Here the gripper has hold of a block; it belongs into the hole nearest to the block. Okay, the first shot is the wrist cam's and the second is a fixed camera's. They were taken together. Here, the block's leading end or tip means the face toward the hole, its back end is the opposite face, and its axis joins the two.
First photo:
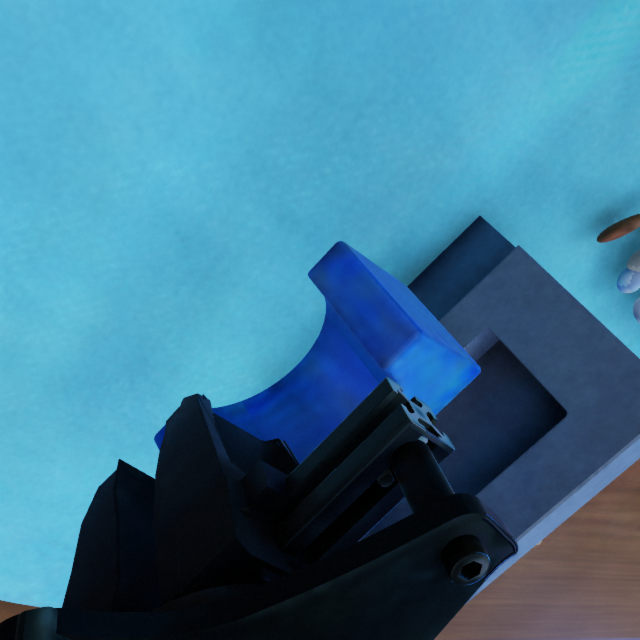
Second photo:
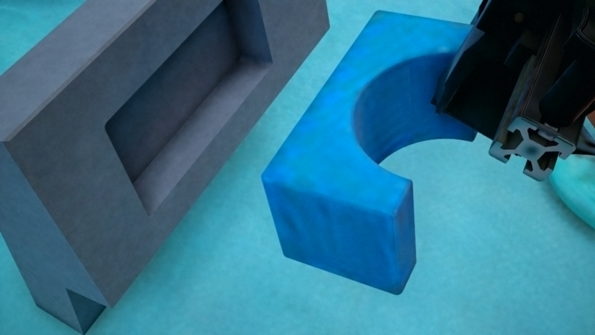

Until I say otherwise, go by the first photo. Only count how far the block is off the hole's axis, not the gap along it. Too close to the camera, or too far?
Too far.
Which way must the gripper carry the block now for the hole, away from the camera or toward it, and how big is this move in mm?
Toward the camera, 7 mm.
